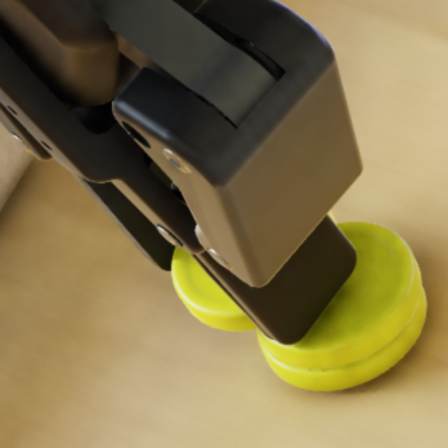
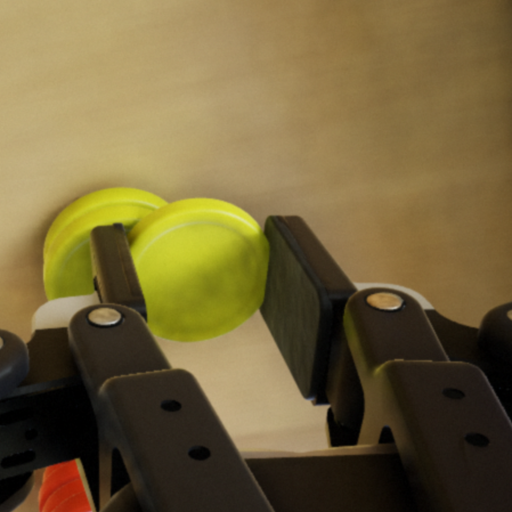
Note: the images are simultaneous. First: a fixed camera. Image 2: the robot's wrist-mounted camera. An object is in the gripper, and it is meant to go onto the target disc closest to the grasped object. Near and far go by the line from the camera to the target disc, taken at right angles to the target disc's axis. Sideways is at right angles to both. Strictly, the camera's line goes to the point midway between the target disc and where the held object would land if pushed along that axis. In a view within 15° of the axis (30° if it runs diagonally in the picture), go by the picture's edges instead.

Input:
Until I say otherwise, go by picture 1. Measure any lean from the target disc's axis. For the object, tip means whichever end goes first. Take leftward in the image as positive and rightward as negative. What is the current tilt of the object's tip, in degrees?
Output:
-5°

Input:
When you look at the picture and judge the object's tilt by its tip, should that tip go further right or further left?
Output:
The tip should go further left.

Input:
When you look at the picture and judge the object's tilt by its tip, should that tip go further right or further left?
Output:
The tip should go further left.

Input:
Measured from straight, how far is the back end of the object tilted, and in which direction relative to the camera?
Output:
4°, toward the camera

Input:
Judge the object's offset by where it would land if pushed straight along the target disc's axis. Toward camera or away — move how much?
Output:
11.8 mm toward the camera.

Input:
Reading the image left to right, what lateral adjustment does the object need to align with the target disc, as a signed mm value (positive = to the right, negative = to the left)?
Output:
+9.7 mm

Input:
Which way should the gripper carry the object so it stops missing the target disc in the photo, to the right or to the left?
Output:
It should carry it to the right.
